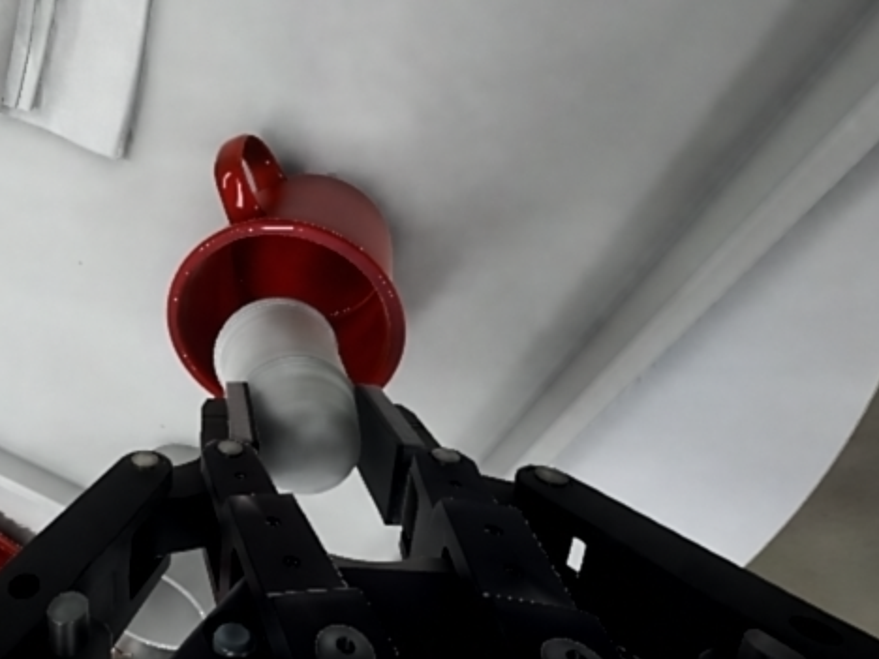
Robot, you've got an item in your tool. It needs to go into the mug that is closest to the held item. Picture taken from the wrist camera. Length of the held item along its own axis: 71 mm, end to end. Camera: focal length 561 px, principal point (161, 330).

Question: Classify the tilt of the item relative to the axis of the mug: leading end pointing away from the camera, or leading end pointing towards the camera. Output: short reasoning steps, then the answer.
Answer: Leading end at (275, 355)
50 mm back along its center line: (298, 417)
If it were straight, that would be at (243, 444)
The difference has a component of 36.0 px towards the camera
At about 2.46 px/mm, that's 36.0 / 2.46 = 14.6 mm
Its tail end leans asin(14.6 / 50) = 17° that way, so its leading end points away from the camera
Answer: Away
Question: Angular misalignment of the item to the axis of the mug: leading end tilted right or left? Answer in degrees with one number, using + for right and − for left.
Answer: -14
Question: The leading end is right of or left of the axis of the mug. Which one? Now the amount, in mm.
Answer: 2.0 mm right
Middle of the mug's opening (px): (277, 334)
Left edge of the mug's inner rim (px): (178, 299)
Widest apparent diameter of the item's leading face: 123 px
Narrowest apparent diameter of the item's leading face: 112 px
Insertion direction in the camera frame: [0.35, -0.51, 0.78]
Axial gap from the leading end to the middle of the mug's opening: 9.8 mm
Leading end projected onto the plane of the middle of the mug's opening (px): (279, 341)
